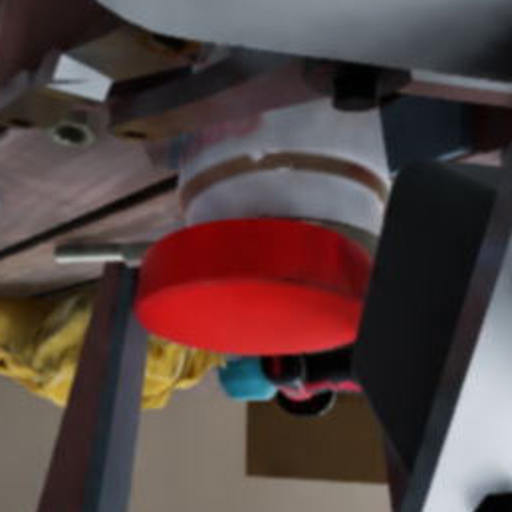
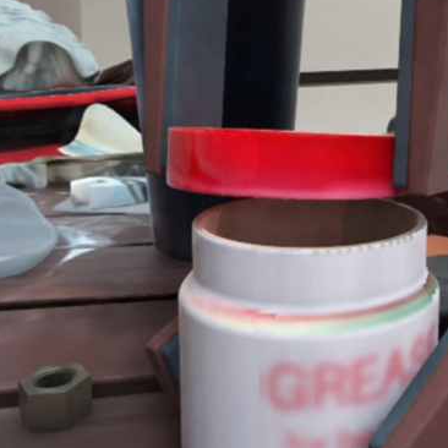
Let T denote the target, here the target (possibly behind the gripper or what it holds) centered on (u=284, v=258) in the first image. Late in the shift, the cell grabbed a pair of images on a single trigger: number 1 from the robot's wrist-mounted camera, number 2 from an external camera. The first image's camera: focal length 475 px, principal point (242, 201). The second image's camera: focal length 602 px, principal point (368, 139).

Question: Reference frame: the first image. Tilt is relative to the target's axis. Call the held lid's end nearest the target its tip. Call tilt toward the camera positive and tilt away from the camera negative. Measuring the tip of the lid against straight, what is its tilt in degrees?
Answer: -6°

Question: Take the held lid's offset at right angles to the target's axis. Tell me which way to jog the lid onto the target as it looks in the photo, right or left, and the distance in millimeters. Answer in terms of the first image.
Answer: Right, 7.2 millimeters

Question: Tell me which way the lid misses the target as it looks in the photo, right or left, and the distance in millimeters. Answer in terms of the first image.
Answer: Left, 7.2 millimeters

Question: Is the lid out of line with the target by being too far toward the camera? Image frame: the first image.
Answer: Yes

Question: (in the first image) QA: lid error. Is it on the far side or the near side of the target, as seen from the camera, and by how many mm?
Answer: Near side, 4.6 mm
